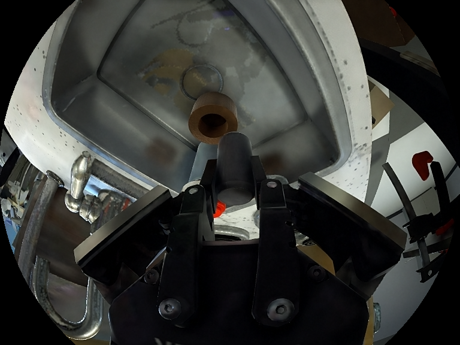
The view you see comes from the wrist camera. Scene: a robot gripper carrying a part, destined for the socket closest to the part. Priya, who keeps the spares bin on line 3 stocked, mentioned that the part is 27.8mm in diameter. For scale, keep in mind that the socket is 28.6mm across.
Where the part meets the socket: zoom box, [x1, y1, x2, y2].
[160, 100, 300, 240]
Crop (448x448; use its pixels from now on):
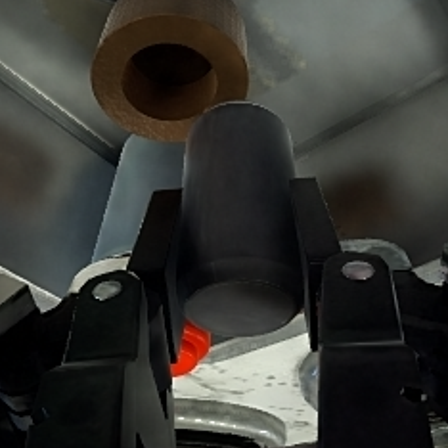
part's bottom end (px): (238, 135)
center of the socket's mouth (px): (168, 84)
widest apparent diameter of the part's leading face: 92 px
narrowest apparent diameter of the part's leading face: 71 px
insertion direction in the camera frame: [-0.01, -0.78, 0.62]
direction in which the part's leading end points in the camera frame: [0.01, -0.77, 0.64]
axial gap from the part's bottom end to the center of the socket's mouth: 2.0 cm
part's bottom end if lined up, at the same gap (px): (163, 127)
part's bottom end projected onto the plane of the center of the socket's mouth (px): (236, 91)
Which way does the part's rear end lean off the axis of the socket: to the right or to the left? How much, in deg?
left, 1 degree
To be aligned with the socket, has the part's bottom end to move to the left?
yes
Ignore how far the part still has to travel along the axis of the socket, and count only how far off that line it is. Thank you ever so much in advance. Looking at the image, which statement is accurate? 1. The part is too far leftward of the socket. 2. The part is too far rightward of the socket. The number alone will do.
2
